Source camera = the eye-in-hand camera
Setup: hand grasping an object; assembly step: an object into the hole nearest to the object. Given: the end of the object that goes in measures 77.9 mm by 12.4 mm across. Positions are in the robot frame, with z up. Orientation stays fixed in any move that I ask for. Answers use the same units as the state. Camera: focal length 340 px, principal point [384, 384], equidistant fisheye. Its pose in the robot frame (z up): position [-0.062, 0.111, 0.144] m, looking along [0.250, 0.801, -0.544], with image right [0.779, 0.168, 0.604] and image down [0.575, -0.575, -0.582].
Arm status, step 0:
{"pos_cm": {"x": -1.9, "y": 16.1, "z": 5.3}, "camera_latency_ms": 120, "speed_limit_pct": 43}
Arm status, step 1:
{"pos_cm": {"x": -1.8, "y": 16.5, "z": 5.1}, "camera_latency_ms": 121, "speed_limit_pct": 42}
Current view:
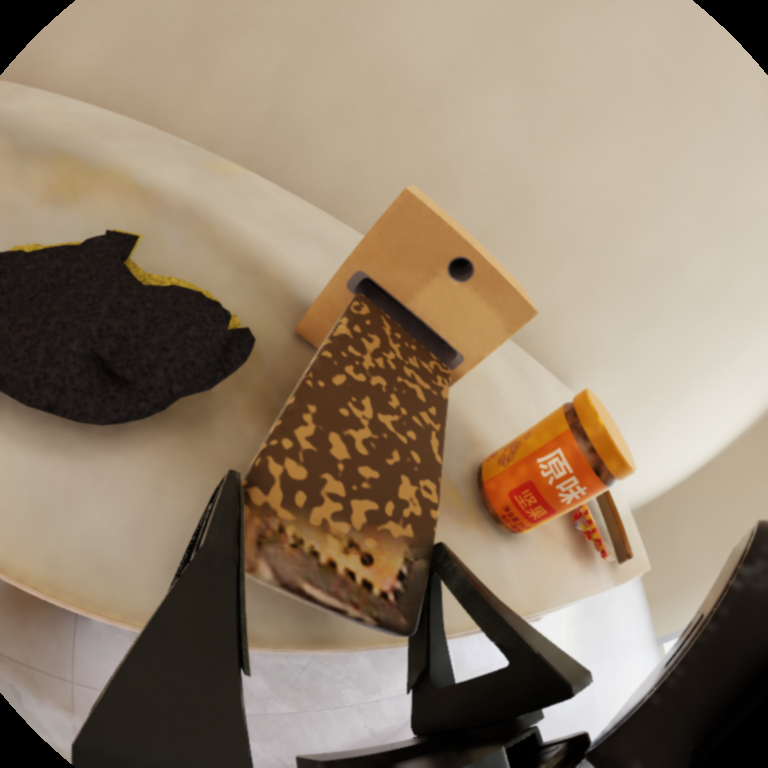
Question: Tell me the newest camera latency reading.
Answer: 121 ms

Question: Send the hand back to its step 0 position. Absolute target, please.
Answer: {"x": -1.9, "y": 16.1, "z": 5.3}

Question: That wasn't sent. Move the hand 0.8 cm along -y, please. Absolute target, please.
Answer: {"x": -1.8, "y": 15.7, "z": 5.1}

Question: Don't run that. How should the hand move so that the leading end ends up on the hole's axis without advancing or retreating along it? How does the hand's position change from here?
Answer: {"x": -0.1, "y": 0.0, "z": 0.4}
